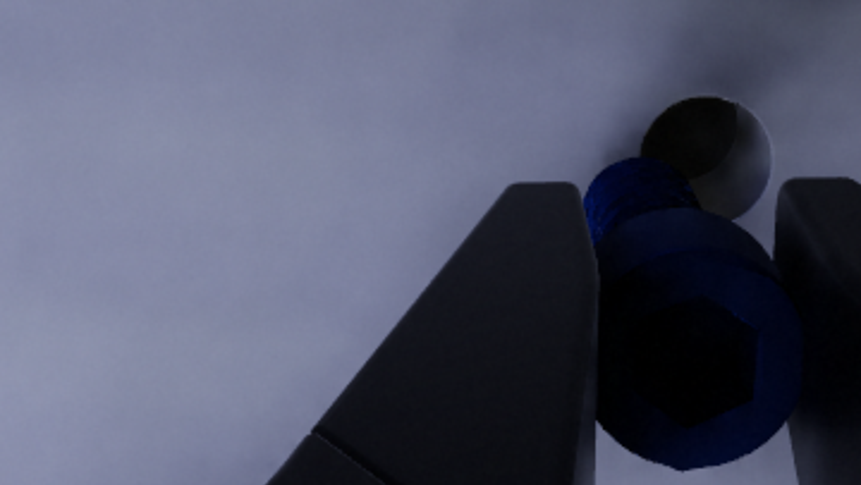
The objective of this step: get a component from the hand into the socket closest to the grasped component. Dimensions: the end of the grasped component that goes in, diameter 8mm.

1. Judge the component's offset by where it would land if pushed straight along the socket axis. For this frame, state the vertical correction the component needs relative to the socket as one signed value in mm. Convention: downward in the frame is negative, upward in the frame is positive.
+3.4 mm

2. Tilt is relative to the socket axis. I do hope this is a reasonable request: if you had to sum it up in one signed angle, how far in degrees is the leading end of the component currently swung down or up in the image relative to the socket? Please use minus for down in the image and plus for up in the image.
+3°

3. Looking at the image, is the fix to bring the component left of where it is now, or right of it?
The fix is to bring it right.

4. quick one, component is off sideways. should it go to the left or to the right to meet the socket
to the right

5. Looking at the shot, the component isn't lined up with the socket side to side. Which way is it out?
Left
